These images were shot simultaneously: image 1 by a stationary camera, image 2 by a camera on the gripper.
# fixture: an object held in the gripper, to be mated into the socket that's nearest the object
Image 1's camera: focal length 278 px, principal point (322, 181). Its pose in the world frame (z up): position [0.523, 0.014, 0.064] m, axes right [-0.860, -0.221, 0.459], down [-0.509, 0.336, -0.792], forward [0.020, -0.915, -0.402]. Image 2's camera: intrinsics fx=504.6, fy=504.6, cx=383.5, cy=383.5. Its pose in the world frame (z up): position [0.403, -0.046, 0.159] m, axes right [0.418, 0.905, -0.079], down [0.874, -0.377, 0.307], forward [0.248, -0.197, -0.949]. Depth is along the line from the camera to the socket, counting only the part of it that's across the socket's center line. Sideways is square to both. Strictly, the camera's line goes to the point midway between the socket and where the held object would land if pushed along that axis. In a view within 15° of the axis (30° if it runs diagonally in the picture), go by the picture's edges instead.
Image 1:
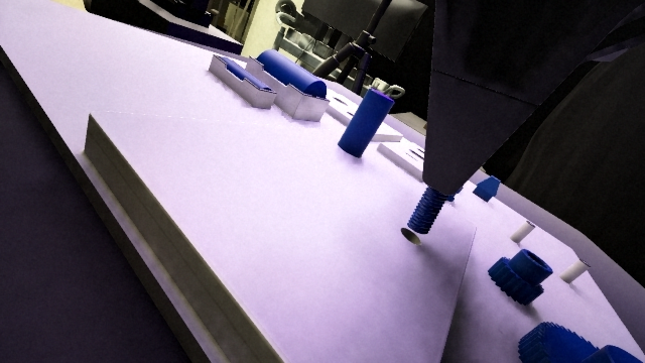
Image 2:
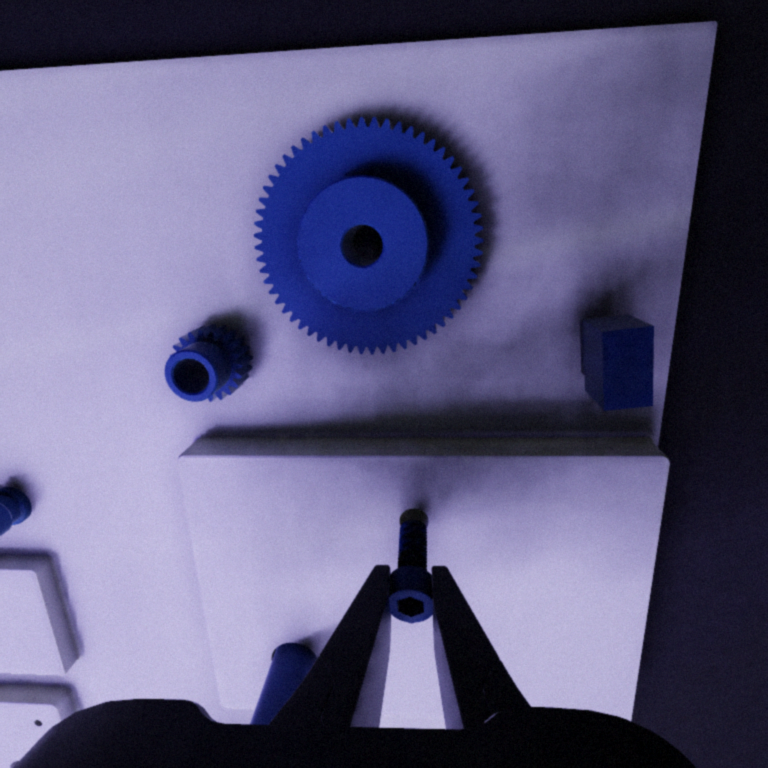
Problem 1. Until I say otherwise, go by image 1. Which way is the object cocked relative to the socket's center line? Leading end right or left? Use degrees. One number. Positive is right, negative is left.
9

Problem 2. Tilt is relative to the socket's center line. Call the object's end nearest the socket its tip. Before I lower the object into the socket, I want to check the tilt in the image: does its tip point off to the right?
Yes

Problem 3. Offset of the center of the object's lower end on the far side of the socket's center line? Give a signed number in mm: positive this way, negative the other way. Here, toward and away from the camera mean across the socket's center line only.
0.2
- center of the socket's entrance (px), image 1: (411, 236)
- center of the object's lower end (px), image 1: (417, 228)
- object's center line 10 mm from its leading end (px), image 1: (429, 206)
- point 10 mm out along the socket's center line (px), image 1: (426, 216)
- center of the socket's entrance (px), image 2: (414, 521)
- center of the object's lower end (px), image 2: (413, 528)
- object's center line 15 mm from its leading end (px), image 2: (411, 566)
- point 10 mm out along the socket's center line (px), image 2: (413, 540)
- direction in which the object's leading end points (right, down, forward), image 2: [0.08, -0.46, 0.89]
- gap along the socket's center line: 3.9 mm
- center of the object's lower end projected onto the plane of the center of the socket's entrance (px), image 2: (413, 521)
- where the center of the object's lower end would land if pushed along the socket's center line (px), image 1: (411, 235)
